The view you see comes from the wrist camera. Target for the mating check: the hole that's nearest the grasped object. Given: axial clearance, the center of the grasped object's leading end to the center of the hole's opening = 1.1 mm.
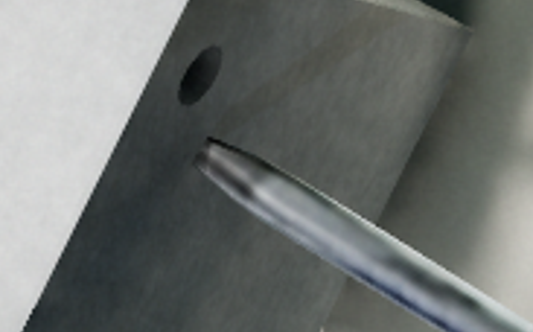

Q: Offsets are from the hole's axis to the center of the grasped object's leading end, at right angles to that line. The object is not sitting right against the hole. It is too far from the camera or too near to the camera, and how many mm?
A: Too far from the camera, by 6.2 mm.
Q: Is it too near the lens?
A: No
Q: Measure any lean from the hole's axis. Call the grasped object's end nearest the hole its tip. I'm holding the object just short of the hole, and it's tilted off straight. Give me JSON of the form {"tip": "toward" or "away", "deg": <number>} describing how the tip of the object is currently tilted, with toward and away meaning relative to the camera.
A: {"tip": "toward", "deg": 14}
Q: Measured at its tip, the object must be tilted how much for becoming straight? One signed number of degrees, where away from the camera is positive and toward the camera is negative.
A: +14°
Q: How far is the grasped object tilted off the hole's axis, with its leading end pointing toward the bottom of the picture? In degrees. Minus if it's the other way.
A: -4
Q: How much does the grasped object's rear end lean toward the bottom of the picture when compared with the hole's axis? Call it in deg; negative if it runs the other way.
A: 4
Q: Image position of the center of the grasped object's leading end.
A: [200, 149]
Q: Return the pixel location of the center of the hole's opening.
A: [200, 75]
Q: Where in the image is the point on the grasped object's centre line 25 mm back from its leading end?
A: [422, 296]
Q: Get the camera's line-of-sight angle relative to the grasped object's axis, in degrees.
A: 81°
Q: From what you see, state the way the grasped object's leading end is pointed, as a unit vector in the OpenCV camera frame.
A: [-0.83, -0.55, -0.04]
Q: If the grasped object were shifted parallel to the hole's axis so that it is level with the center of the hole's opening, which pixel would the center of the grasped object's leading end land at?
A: [191, 144]
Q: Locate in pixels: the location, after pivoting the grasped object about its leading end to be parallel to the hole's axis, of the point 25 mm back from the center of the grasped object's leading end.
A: [422, 276]
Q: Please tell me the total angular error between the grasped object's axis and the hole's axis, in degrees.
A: 15°
